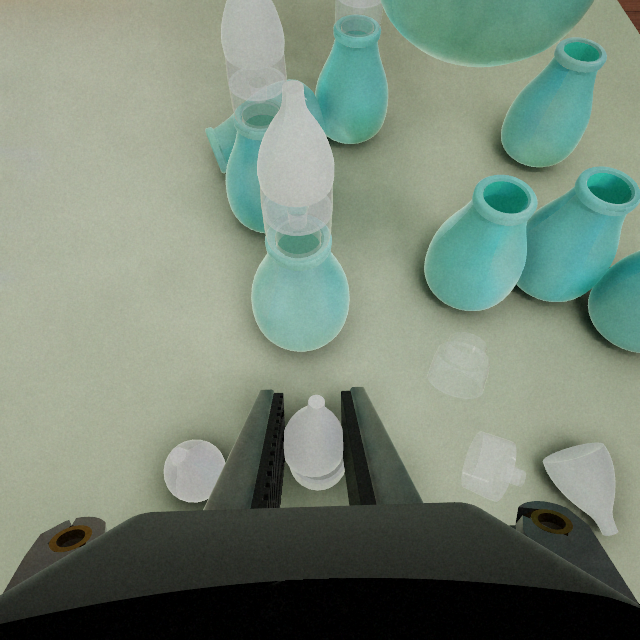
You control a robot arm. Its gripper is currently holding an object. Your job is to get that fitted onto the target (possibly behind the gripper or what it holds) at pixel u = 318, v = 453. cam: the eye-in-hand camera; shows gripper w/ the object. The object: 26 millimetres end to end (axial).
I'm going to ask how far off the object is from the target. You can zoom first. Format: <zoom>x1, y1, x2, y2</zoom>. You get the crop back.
<zoom>240, 350, 400, 510</zoom>
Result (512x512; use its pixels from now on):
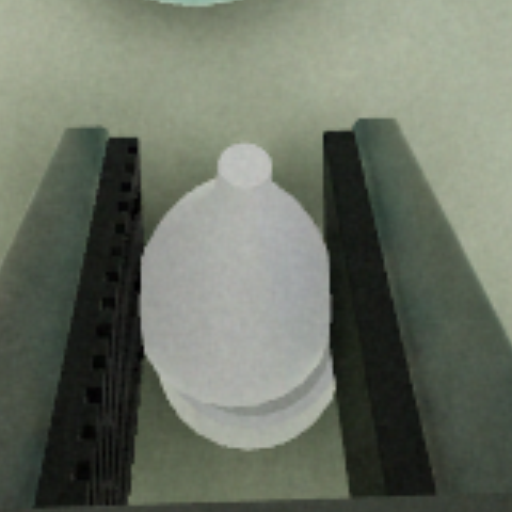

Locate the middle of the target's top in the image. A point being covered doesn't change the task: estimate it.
(250, 329)

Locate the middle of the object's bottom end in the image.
(234, 314)

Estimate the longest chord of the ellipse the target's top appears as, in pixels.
193

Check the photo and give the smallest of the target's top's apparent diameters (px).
187

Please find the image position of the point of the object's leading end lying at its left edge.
(134, 311)

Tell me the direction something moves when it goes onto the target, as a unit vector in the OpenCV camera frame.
[-0.02, 0.49, 0.87]

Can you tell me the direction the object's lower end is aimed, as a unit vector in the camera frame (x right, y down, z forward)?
[-0.05, 0.70, 0.71]

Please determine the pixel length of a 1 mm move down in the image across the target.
10.0

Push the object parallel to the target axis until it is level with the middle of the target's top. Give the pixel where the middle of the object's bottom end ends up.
(233, 325)

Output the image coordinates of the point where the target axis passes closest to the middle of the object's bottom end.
(251, 318)

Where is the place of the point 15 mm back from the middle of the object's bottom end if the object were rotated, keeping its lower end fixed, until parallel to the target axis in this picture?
(234, 274)

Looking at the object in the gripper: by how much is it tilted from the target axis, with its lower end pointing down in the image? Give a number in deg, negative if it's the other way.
15.3

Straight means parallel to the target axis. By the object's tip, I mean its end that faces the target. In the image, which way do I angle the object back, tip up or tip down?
Tip up

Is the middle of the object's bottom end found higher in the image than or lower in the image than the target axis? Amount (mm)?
0 mm

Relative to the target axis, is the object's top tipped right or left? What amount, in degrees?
1.9 degrees right
